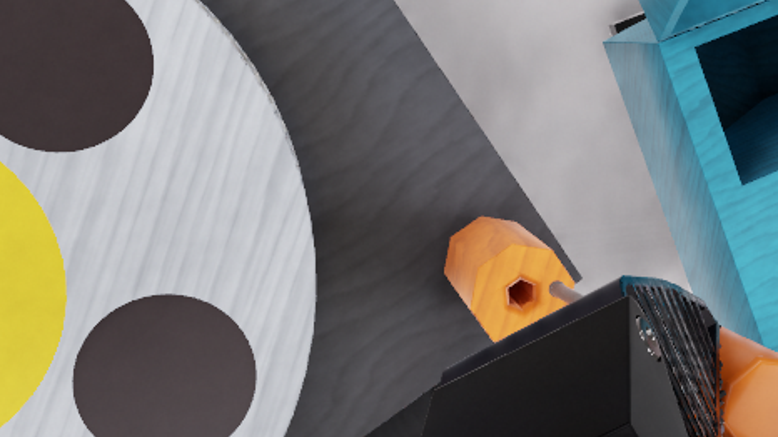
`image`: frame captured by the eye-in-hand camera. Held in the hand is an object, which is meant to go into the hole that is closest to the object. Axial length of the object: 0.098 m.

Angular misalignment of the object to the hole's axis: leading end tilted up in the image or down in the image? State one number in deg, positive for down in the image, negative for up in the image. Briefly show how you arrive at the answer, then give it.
Leading end at [554, 287]
50 mm back along its center line: [642, 337]
If it were straight, that would be at [615, 342]
The difference has a component of 3.5 px up in the image
At about 5.65 px/mm, that's 3.5 / 5.65 = 0.6 mm
Its tail end leans asin(0.6 / 50) = 1° that way, so its leading end points down in the image
Answer: +1

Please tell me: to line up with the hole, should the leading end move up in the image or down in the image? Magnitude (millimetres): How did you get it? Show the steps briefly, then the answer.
Leading end at [554, 287], hole at [523, 295]
Gap along the axis ≈ 12.1 mm
Pushed straight in, it lands at [542, 277]
Its miss has a component of 17.7 px up in the image
Scale that way ≈ 4.49 px/mm
Offset = 17.7 / 4.49 = 3.9 mm
Answer: down, 3.9 mm
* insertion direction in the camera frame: [-0.27, -0.10, 0.96]
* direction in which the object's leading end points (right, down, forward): [-0.36, -0.08, 0.93]
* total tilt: 6 degrees
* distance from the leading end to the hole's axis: 5.9 mm
